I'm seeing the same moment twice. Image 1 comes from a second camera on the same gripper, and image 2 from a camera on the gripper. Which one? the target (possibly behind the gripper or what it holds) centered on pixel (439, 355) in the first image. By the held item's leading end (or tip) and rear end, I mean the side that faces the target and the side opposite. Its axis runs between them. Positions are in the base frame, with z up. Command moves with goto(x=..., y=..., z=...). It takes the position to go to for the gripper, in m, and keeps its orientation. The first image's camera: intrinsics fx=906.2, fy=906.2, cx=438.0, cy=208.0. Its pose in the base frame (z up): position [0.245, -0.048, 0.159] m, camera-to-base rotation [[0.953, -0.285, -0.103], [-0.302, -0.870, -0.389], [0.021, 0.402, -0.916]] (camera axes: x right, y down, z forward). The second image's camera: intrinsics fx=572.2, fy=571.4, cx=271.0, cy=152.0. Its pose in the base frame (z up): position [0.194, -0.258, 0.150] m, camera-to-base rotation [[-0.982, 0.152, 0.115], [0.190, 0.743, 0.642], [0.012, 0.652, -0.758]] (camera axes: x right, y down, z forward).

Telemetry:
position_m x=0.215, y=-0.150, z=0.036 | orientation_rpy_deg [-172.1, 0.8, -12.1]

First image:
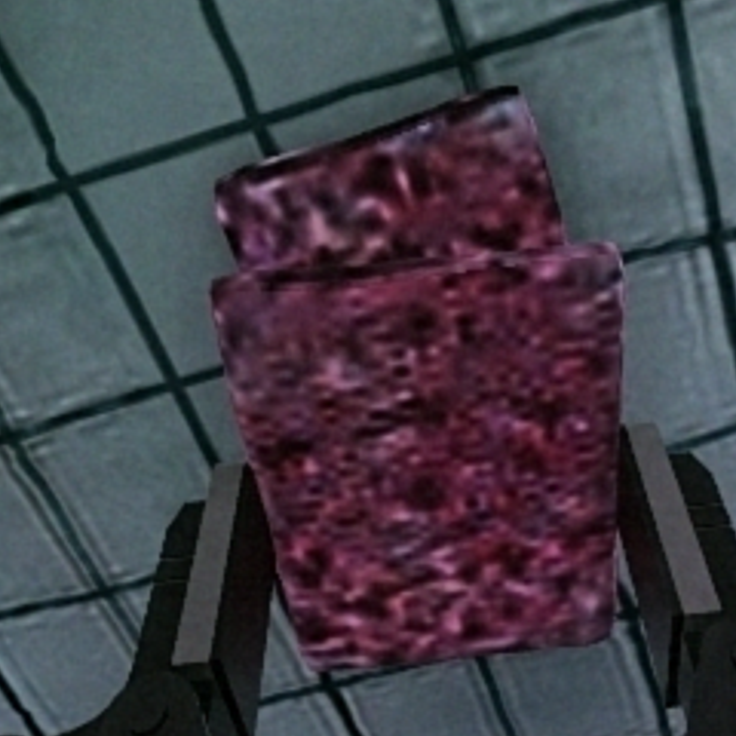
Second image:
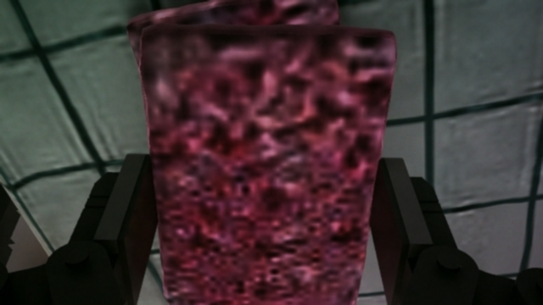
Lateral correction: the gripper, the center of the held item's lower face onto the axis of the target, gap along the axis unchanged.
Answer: goto(x=0.217, y=-0.144, z=0.036)
